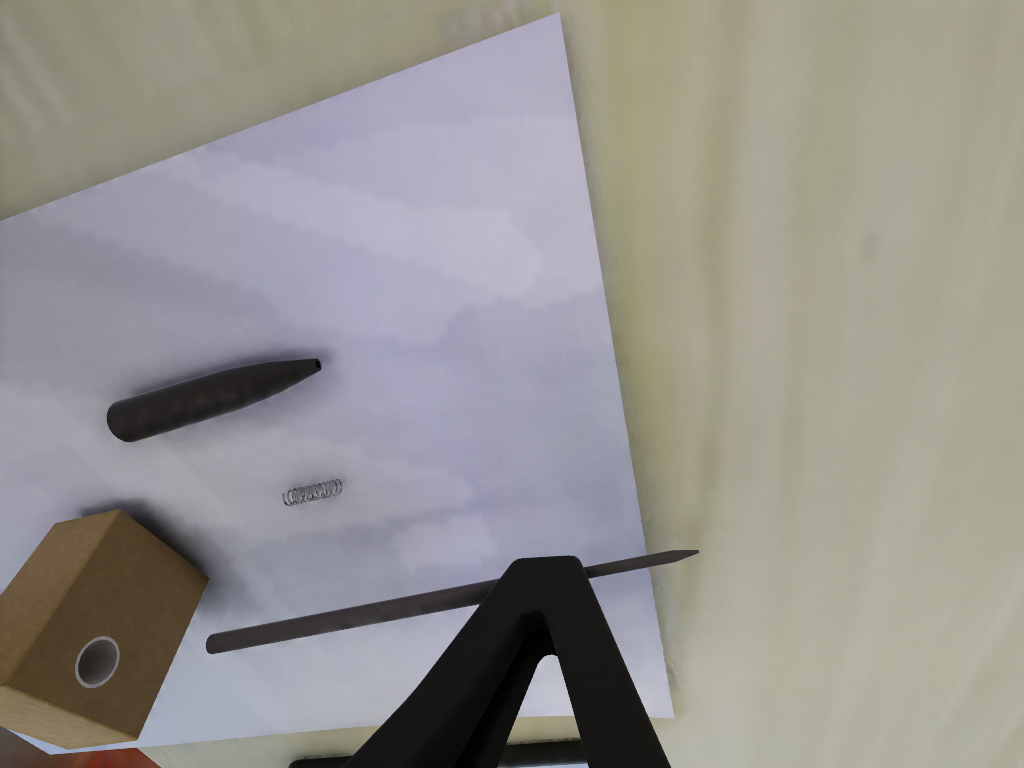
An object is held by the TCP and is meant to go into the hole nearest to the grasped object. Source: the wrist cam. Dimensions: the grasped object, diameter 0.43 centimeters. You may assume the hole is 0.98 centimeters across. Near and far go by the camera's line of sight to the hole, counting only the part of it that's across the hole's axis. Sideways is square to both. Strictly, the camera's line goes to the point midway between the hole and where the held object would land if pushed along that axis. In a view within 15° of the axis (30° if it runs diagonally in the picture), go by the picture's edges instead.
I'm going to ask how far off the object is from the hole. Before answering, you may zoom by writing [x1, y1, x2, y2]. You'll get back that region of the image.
[70, 438, 400, 768]
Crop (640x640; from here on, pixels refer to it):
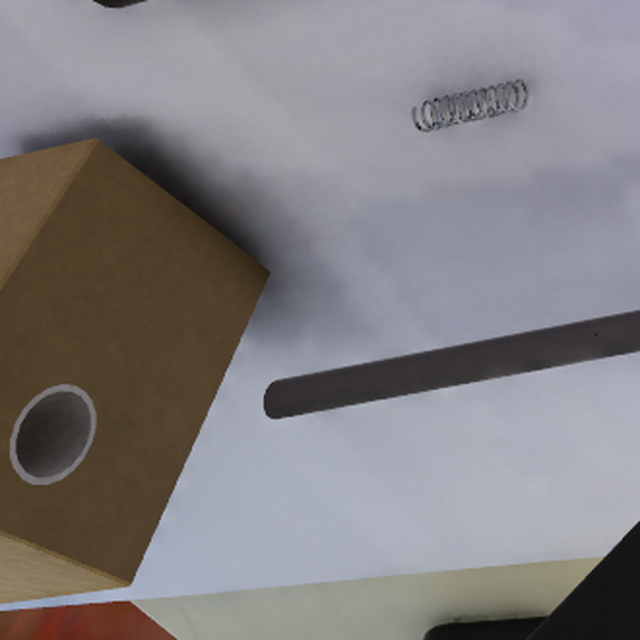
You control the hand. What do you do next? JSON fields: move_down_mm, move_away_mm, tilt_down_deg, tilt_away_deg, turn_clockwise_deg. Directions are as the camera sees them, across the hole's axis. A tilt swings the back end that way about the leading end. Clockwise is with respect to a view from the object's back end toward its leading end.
{"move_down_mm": -0.3, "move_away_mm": 1.6, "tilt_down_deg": 1, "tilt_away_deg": 0, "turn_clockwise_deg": 0}
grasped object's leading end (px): (276, 399)
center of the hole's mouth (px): (54, 433)
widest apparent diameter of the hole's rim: 94 px
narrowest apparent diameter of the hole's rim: 67 px
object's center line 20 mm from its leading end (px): (426, 371)
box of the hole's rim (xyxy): [16, 390, 90, 477]
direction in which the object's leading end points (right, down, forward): [-0.96, 0.24, 0.14]
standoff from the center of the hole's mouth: 33.8 mm
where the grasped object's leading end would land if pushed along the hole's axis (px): (42, 437)
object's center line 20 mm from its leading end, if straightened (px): (425, 375)
